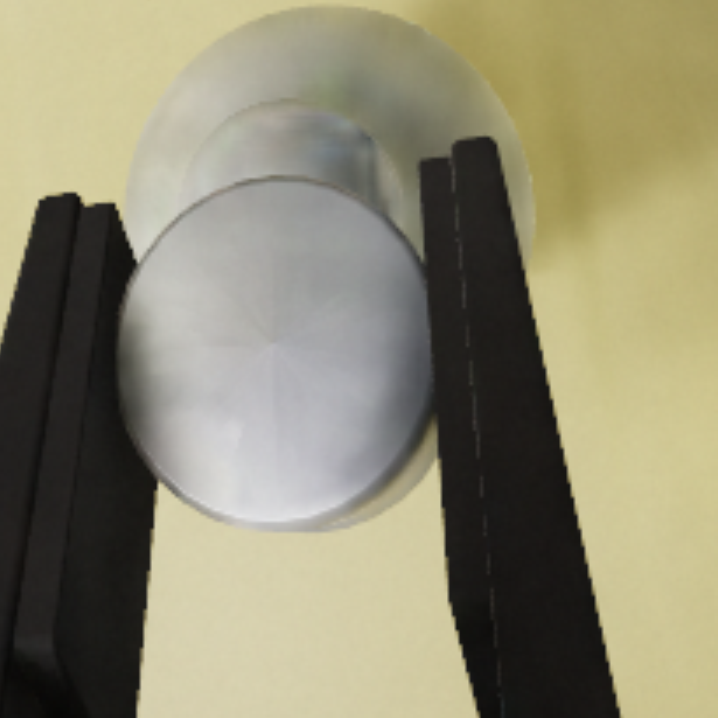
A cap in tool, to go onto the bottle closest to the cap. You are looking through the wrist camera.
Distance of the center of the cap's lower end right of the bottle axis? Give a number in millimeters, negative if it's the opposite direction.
7

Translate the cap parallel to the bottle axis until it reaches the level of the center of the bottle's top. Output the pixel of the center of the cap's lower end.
(342, 338)

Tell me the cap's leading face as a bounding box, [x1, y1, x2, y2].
[169, 216, 462, 533]

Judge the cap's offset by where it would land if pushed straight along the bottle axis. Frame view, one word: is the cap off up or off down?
down

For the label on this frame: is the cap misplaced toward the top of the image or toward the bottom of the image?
Bottom

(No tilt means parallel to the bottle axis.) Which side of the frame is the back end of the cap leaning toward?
Left

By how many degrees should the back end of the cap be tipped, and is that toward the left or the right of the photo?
4°, toward the right.

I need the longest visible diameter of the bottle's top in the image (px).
231 px

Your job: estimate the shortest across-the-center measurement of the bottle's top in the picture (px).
217 px

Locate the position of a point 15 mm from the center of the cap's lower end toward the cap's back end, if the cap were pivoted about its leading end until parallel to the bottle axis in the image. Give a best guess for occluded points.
(299, 384)

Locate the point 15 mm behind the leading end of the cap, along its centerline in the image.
(288, 352)

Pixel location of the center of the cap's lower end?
(314, 368)

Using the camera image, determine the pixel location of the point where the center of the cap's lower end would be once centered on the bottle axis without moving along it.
(247, 212)

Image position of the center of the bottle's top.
(287, 211)

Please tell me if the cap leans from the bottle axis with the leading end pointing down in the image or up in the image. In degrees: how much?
Down, 10°

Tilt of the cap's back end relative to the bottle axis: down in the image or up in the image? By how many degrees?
Up, 10°

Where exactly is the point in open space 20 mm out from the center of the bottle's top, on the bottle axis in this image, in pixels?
(268, 212)

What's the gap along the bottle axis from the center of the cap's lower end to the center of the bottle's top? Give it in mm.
Can't tell exactly from nearly end-on: about 23 to 45 mm. A look from the side would help.
